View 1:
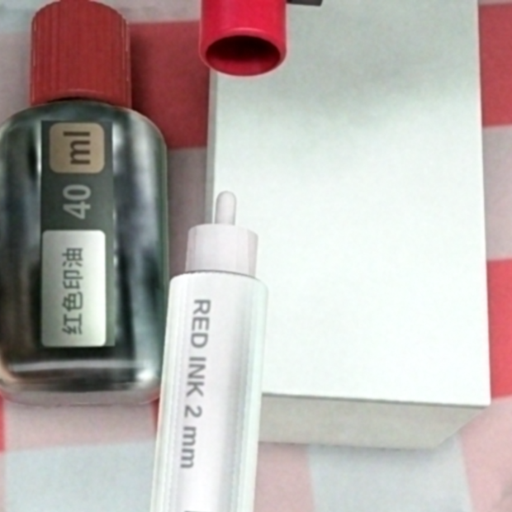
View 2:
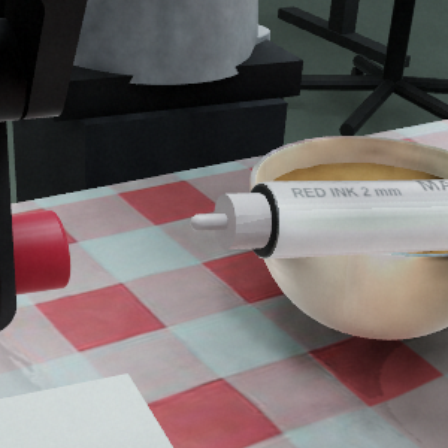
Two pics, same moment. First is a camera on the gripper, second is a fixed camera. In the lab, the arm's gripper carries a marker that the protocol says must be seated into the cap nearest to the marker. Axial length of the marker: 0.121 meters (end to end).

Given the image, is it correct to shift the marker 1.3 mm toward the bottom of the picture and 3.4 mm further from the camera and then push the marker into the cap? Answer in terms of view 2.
Not yet. Tilt the marker's back end 5.9° toward the top of the picture, pivoting on its leading end. Then make that move, and push it straight in.
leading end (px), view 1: [227, 191]
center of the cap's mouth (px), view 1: [243, 55]
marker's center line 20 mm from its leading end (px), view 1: [216, 320]
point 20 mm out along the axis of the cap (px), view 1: [241, 172]
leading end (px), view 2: [190, 223]
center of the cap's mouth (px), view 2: [59, 249]
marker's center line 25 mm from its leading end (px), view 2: [308, 219]
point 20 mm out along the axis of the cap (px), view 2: [163, 234]
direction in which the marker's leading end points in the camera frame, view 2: [-0.90, 0.09, -0.43]
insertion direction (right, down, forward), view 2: [-0.88, 0.19, -0.43]
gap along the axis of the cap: 24.5 mm
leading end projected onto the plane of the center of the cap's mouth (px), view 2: [63, 241]
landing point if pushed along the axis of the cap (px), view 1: [229, 45]
